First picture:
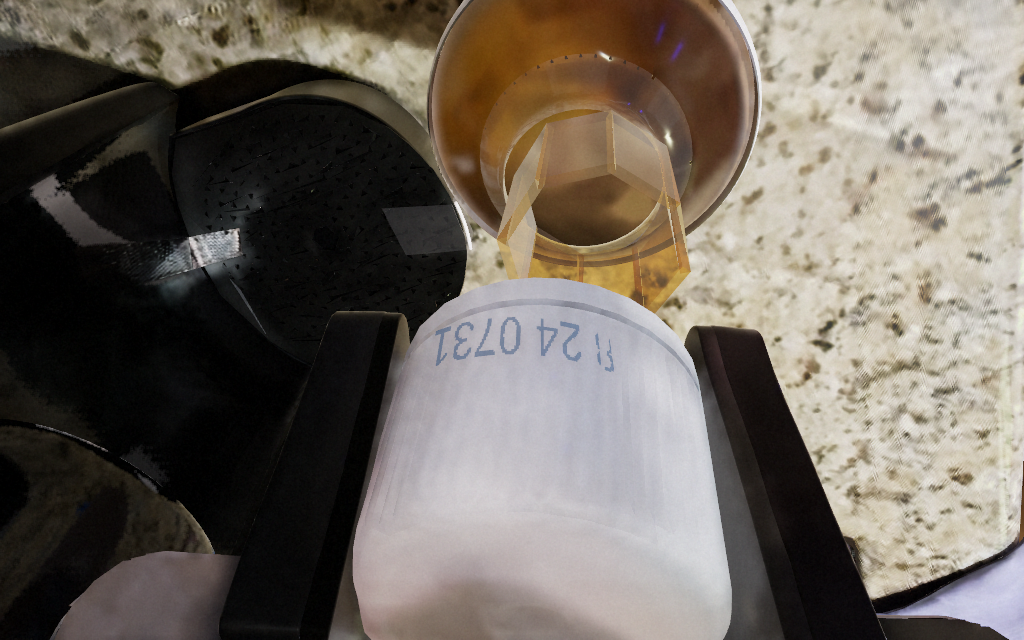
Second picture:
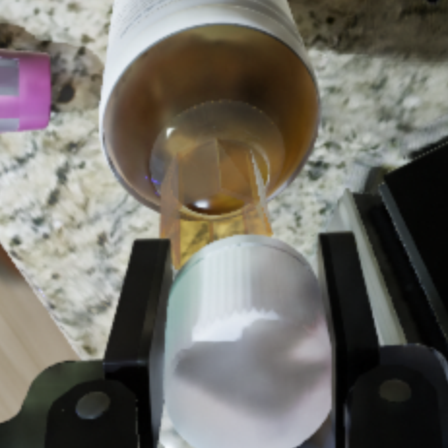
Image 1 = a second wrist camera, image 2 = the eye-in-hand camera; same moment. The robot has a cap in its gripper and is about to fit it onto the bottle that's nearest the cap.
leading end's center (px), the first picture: (547, 396)
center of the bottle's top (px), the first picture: (593, 255)
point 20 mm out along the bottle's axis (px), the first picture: (590, 341)
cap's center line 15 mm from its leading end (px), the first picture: (537, 521)
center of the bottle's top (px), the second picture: (217, 235)
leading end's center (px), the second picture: (244, 303)
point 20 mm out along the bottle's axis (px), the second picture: (222, 295)
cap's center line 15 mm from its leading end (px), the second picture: (250, 353)
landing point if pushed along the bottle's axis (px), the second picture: (234, 222)
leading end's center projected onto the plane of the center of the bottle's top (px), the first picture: (561, 273)

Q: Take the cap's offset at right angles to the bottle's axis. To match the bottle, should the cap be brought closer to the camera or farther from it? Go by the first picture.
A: Closer

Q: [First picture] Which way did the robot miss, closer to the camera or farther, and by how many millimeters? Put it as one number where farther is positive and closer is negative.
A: +2.9 mm

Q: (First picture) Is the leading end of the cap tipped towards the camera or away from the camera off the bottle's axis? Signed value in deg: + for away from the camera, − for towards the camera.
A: -7

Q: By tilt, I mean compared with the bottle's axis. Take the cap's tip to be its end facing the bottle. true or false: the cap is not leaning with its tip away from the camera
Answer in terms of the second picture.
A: false
